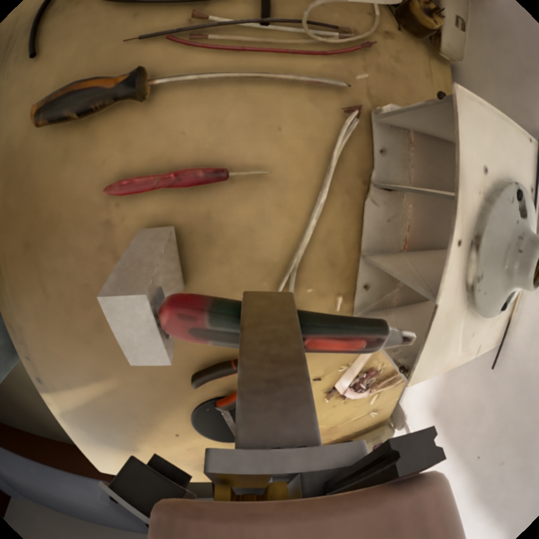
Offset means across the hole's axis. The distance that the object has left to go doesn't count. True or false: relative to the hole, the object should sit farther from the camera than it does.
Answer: True
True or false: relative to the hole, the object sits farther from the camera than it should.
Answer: False
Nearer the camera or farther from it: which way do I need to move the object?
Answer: Farther from it.
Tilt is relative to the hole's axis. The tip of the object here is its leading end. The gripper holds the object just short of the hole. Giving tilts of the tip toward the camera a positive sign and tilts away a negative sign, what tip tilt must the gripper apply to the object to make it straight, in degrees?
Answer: +9°
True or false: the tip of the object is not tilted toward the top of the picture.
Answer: False
